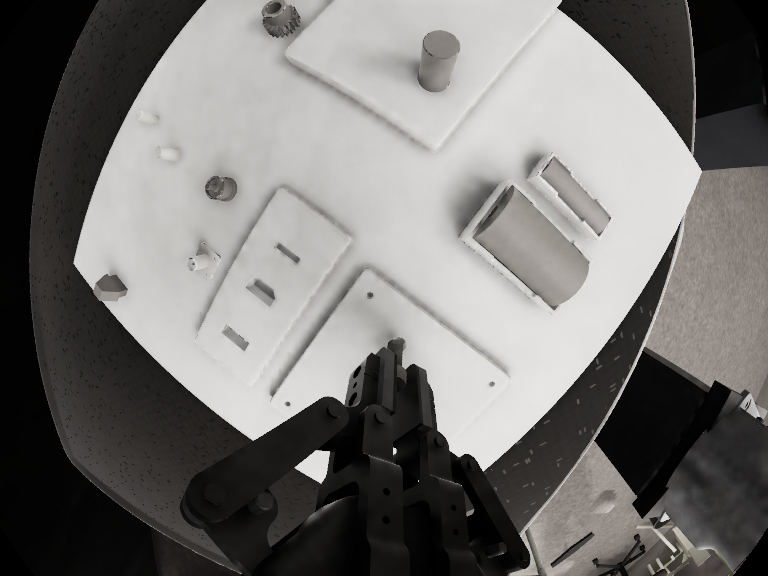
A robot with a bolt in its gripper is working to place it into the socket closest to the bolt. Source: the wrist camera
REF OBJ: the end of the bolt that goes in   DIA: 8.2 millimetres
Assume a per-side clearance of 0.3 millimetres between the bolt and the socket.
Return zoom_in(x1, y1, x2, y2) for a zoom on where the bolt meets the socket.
zoom_in(350, 280, 450, 380)
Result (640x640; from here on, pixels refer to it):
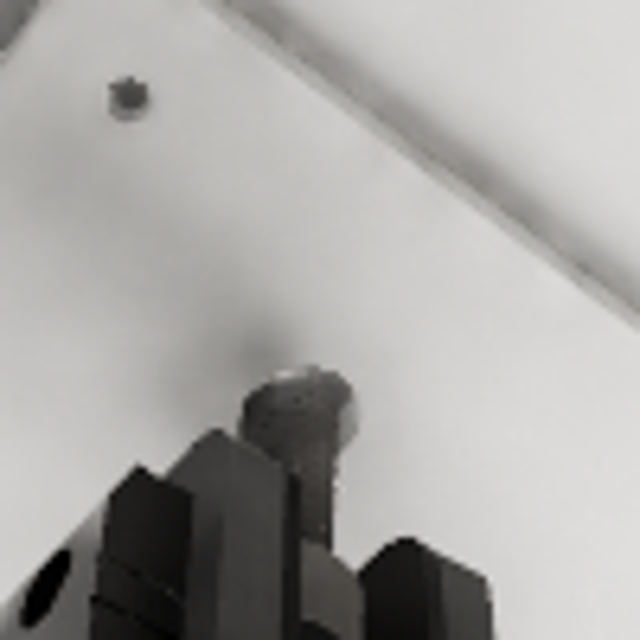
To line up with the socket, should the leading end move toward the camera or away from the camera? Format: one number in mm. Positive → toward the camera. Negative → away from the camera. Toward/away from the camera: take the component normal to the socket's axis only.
-2.7
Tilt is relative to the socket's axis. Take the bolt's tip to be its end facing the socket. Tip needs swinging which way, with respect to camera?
Away from the camera.
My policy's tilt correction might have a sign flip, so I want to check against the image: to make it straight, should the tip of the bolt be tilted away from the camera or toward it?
The tip should be tilted away from the camera.
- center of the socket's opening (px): [307, 414]
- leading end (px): [289, 412]
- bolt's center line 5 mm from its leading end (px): [287, 453]
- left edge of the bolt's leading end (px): [240, 409]
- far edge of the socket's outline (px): [305, 461]
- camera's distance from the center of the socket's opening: 17.5 cm
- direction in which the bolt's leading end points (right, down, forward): [0.07, -0.54, 0.84]
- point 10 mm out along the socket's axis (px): [306, 460]
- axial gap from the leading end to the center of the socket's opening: 6.1 mm
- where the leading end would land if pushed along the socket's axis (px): [291, 385]
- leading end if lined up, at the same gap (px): [306, 442]
